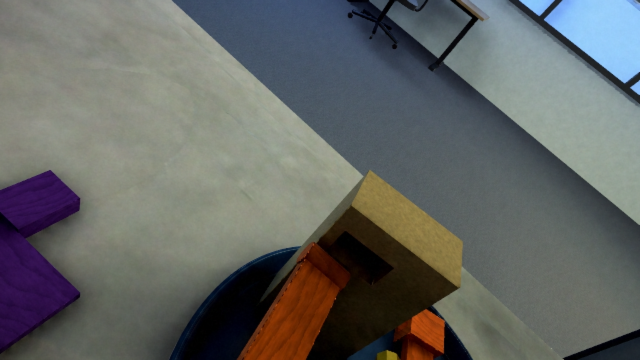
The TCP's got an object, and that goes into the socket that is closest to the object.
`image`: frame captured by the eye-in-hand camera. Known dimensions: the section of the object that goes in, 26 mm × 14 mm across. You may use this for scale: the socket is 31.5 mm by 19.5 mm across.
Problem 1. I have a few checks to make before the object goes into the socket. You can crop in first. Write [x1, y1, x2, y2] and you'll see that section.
[230, 130, 460, 360]
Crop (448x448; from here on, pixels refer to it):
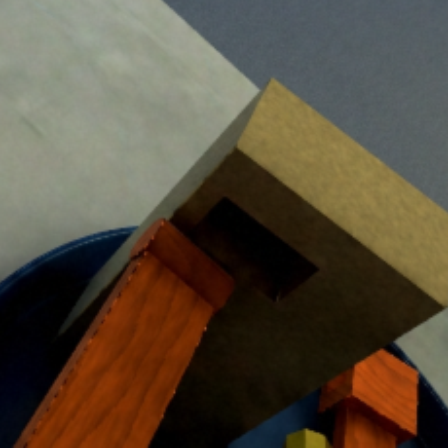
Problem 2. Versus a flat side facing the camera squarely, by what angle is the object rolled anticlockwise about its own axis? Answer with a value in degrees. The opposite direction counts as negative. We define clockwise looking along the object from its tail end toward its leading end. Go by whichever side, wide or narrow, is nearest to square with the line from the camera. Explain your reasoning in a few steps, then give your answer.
Across its leading end, its midline runs from (157, 219) to (227, 280)
Square to the camera, that would run from (151, 226) to (233, 274)
So it's rolled about 18° clockwise
Final answer: -18
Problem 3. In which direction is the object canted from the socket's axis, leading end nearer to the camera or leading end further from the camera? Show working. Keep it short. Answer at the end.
If it were straight, the object would be seen about 46° from end-on
It's seen about 54° from end-on
Its tail end leans 54 - 46 = 8° further from the camera, so its leading end points nearer to the camera
Final answer: nearer
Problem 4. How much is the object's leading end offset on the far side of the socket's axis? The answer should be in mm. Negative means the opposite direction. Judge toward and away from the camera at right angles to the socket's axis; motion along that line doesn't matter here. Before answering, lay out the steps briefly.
Leading end at (192, 250), socket at (251, 251)
Gap along the axis ≈ 2.2 mm
Pushed straight in, it lands at (195, 244)
Its miss has a component of 18.6 px further from the camera
Scale that way ≈ 2.63 px/mm
Offset = 18.6 / 2.63 = 7.1 mm
Final answer: 7.1
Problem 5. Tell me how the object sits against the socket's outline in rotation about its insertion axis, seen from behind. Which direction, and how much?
Clockwise, 6 degrees
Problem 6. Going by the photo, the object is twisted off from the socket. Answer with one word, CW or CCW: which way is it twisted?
CW
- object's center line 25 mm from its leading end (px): (152, 321)
